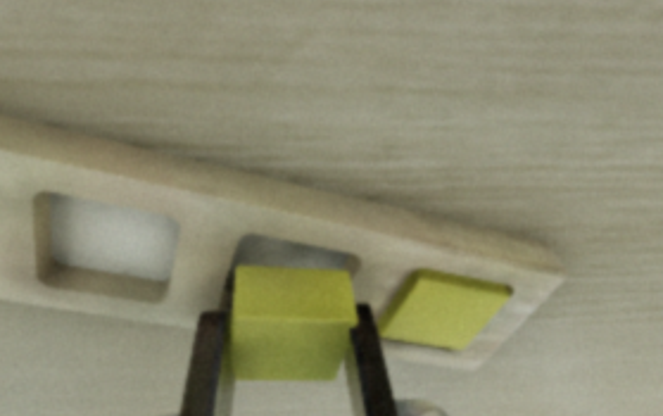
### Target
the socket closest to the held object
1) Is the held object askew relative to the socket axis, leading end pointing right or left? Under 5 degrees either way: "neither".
neither
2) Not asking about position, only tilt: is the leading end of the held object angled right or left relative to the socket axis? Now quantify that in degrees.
left, 1.3 degrees
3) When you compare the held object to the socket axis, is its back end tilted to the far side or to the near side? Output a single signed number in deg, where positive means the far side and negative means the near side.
3.1
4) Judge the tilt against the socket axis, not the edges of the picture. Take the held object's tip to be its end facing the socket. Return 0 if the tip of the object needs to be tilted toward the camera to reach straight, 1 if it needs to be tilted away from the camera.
1
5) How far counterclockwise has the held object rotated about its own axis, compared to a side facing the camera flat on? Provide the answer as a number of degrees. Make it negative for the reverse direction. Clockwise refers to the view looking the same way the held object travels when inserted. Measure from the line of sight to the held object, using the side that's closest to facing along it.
-8.1
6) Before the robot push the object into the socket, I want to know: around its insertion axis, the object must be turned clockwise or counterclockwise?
Clockwise
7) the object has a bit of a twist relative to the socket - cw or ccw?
ccw
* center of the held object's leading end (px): (287, 300)
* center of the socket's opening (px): (287, 287)
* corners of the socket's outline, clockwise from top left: (241, 231), (366, 256), (323, 331), (215, 314)
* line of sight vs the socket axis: 49.8 degrees
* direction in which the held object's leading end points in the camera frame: [-0.06, -0.63, 0.78]
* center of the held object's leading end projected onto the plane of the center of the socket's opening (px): (287, 291)
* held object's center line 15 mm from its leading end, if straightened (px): (287, 346)
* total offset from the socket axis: 1.9 mm
